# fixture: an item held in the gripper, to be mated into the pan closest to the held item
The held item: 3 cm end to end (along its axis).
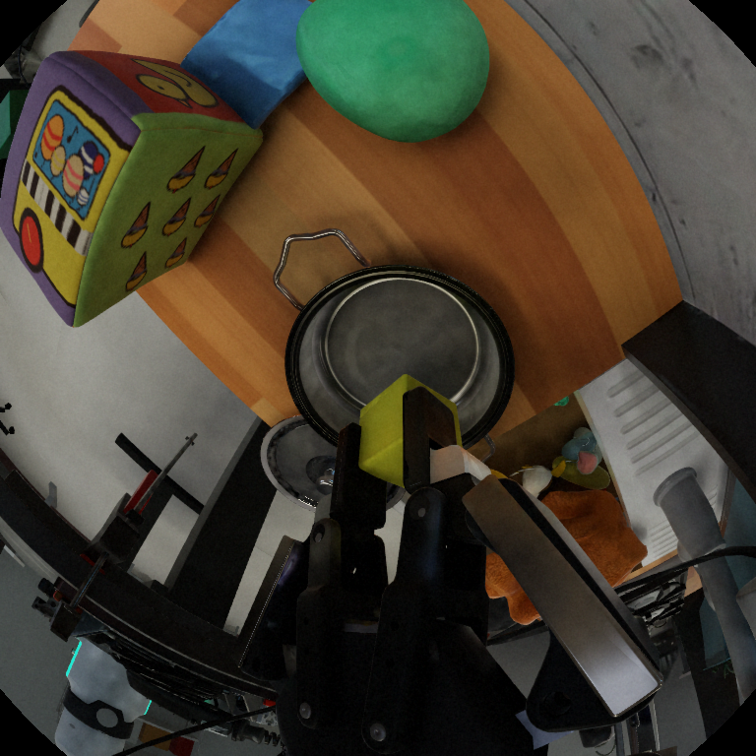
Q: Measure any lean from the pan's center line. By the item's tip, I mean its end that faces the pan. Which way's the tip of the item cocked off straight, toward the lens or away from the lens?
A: Toward

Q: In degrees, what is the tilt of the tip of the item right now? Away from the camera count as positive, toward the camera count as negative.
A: -14.6°

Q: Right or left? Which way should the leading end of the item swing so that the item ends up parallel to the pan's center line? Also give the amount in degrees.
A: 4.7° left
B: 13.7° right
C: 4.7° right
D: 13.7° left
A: C

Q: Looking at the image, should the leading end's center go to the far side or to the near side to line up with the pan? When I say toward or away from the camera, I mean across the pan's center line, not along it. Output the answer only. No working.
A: near side

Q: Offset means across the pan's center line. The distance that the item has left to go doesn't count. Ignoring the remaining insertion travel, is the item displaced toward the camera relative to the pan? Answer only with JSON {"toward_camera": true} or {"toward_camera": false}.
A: {"toward_camera": false}

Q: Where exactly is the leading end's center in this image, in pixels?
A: (408, 406)

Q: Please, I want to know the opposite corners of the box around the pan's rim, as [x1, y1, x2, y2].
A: [288, 270, 510, 463]

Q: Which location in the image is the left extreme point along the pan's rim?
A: (289, 373)

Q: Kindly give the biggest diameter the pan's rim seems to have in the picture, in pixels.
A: 222 px

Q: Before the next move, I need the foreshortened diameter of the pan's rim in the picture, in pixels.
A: 193 px

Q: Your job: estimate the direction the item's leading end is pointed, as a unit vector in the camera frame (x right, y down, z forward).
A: [0.04, -0.71, 0.70]

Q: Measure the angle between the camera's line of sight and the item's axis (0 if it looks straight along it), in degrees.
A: 50.4°

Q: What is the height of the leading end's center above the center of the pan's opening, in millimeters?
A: 7.5 mm

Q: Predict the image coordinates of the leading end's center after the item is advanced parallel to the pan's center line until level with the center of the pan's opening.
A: (408, 396)
